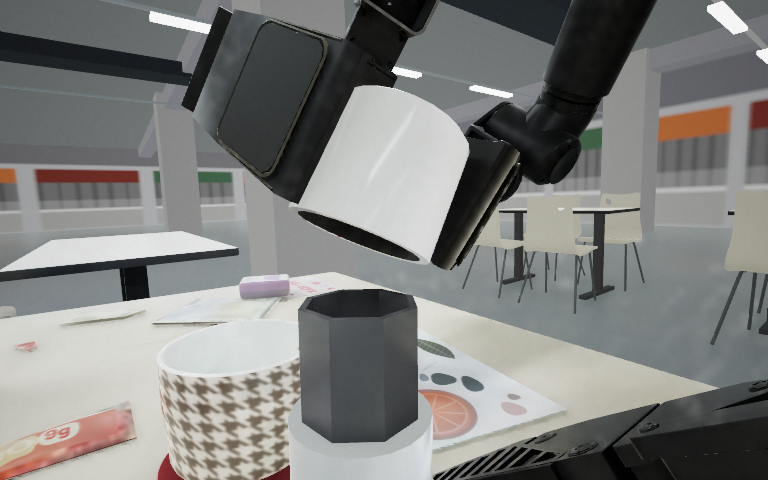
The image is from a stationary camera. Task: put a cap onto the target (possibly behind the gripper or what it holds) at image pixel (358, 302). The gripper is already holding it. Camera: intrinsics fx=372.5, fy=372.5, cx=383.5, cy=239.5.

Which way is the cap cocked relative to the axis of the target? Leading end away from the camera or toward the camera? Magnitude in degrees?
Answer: toward, 12°
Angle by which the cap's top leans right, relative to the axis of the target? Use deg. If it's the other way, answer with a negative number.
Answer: 22
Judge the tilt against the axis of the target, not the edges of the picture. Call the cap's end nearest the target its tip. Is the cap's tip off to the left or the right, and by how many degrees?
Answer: The left, 22°
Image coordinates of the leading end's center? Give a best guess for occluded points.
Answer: [358, 237]
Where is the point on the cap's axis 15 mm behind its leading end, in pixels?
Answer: [385, 171]
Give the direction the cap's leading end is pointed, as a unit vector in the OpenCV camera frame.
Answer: [-0.36, 0.92, -0.13]
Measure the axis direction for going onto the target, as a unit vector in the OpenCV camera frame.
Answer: [0.01, 0.99, 0.10]
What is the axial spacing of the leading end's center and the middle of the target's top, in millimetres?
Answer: 13.4 mm
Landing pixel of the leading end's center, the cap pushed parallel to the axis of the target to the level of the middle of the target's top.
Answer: [360, 301]
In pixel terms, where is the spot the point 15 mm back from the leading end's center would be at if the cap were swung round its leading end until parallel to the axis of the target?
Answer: [357, 163]
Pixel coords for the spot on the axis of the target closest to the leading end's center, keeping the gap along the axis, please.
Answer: [357, 237]
